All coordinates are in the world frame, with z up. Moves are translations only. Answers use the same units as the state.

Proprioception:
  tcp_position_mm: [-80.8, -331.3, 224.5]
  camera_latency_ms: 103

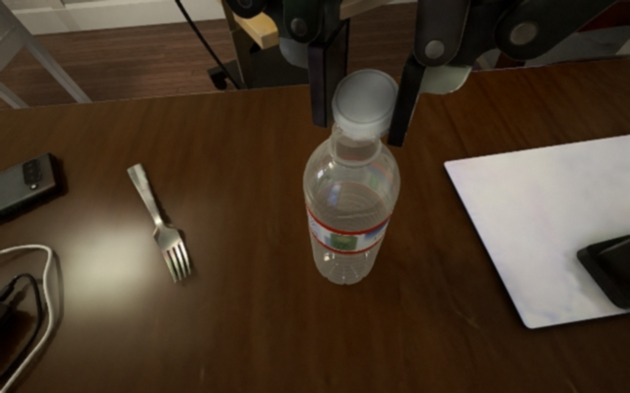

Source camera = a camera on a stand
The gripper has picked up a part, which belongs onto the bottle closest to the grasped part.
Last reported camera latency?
103 ms

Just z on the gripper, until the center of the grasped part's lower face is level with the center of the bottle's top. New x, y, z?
[-80.8, -331.3, 207.1]
